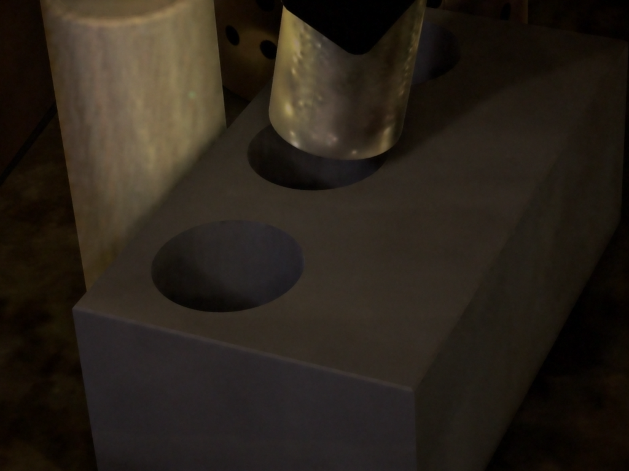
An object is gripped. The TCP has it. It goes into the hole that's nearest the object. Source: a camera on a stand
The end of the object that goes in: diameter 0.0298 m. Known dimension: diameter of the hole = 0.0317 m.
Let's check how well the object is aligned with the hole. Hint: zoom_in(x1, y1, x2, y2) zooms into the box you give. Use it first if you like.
zoom_in(150, 0, 510, 360)
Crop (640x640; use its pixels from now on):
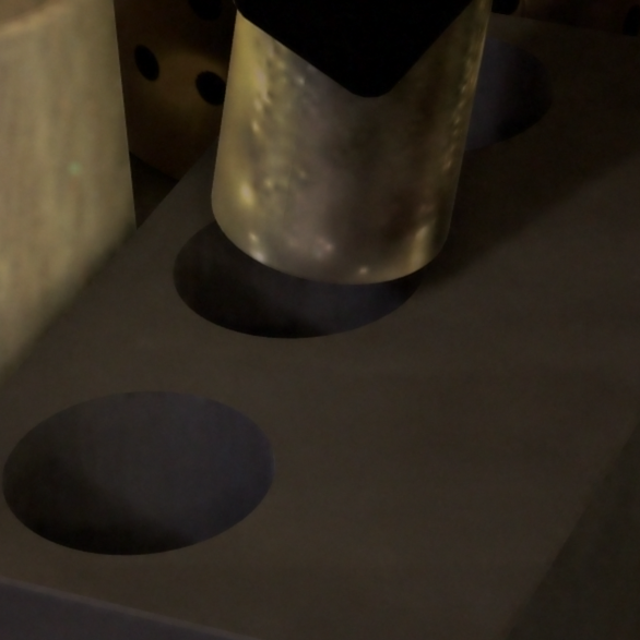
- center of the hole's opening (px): (299, 266)
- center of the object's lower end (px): (329, 216)
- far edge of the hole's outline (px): (295, 199)
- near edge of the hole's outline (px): (303, 338)
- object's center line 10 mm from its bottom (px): (340, 149)
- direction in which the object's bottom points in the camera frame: [-0.13, 0.78, 0.61]
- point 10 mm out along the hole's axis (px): (294, 198)
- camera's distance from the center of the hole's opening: 43.7 cm
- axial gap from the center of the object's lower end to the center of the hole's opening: 7 mm
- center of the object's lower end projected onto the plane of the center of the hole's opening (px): (332, 263)
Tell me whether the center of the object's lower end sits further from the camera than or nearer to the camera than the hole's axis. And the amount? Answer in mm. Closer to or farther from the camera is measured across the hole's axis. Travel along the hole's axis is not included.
0 mm
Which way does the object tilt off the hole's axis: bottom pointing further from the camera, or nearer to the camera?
further
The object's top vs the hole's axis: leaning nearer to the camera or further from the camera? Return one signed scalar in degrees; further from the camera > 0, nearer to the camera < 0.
-2.7
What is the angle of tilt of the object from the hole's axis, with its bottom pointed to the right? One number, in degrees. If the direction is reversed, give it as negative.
-10.3
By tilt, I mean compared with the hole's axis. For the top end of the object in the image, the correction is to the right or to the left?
left
